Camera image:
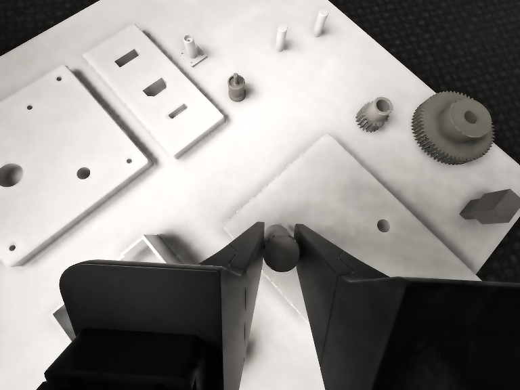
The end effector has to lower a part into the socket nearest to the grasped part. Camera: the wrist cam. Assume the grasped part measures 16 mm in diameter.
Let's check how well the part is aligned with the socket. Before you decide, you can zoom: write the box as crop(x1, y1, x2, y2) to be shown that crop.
crop(230, 200, 330, 300)
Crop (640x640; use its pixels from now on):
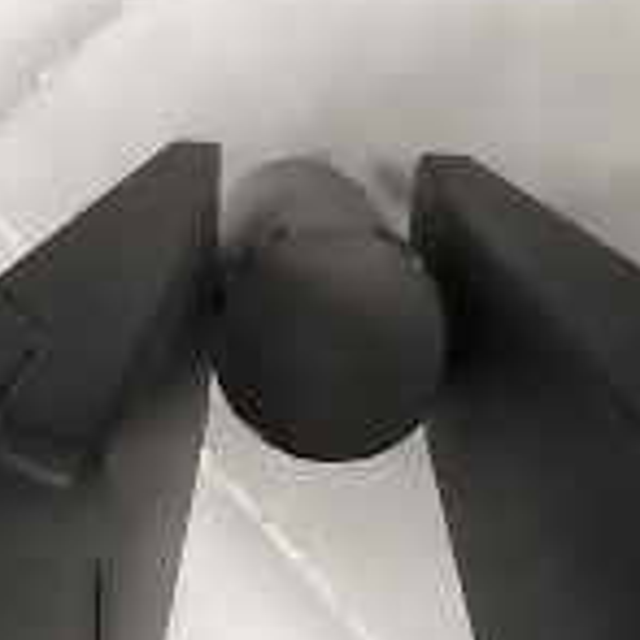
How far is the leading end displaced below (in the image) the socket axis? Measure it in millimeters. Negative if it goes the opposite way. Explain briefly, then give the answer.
Leading end at (294, 235), socket at (323, 233)
Gap along the axis ≈ 2.9 mm
Pushed straight in, it lands at (291, 236)
Its miss has a component of 2.2 px toward the bottom of the picture
Scale that way ≈ 9.67 px/mm
Offset = 2.2 / 9.67 = 0.2 mm
So: 0.2
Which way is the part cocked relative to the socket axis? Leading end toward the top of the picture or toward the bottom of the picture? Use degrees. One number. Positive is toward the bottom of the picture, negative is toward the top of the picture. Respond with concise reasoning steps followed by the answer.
Leading end at (294, 235)
30 mm back along its center line: (313, 288)
If it were straight, that would be at (342, 232)
The difference has a component of 56.4 px toward the bottom of the picture
At about 12.67 px/mm, that's 56.4 / 12.67 = 4.5 mm
Its back end leans asin(4.5 / 30) = 9° that way, so its leading end points toward the top of the picture
So: -9
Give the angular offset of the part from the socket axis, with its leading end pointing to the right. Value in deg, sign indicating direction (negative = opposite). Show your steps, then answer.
Leading end at (294, 235)
30 mm back along its center line: (313, 288)
If it were straight, that would be at (342, 232)
The difference has a component of 29.6 px to the left
At about 12.37 px/mm, that's 29.6 / 12.37 = 2.4 mm
Its back end leans asin(2.4 / 30) = 5° that way, so its leading end points to the right
So: 5
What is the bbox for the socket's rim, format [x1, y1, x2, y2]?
[244, 154, 402, 315]
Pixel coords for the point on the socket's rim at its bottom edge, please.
(325, 316)
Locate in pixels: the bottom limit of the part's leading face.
(295, 314)
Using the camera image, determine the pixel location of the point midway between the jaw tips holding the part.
(297, 208)
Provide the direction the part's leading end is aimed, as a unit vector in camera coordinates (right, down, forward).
[0.03, 0.06, 1.00]
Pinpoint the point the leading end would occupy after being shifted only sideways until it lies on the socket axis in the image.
(327, 233)
